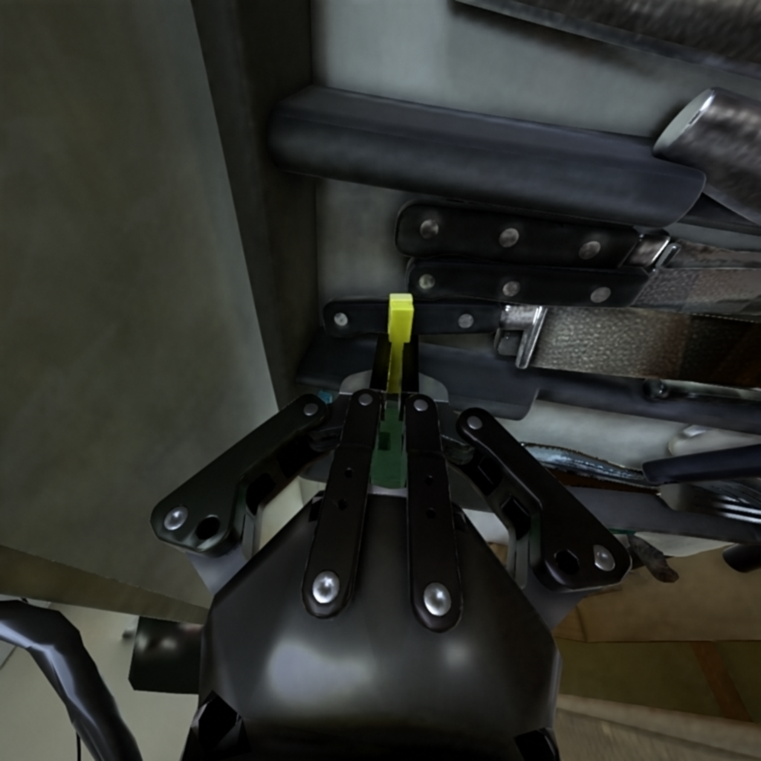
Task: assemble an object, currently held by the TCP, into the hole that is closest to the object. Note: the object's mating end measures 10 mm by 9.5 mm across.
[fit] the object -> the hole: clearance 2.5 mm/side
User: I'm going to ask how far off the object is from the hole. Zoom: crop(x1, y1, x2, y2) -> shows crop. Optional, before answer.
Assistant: crop(310, 340, 460, 490)
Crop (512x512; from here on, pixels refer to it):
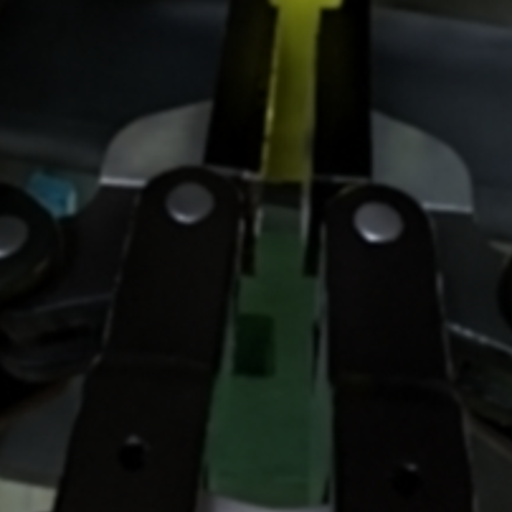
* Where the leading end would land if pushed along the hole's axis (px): (241, 344)

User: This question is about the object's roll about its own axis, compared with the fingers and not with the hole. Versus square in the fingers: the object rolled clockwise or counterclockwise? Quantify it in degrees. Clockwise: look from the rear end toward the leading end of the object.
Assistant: 8° counterclockwise

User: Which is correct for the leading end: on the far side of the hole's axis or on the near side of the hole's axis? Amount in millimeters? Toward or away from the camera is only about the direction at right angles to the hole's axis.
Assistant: 0.3 mm to the near side
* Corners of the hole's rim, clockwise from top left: (208, 309), (274, 315), (275, 378), (205, 372)
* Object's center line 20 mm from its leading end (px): (296, 75)
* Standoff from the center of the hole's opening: 59.0 mm
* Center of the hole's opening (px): (241, 343)
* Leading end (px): (288, 159)

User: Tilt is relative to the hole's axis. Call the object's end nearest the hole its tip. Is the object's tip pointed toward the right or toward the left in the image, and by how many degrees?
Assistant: Toward the right, 6°

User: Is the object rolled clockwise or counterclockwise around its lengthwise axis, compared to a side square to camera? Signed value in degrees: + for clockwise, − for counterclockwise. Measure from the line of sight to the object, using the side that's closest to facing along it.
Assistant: -8

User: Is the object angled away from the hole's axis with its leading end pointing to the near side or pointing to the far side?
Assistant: Far side

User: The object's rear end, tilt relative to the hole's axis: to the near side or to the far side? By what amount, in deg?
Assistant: 4° to the near side
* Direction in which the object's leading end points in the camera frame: [-0.02, 0.65, 0.76]
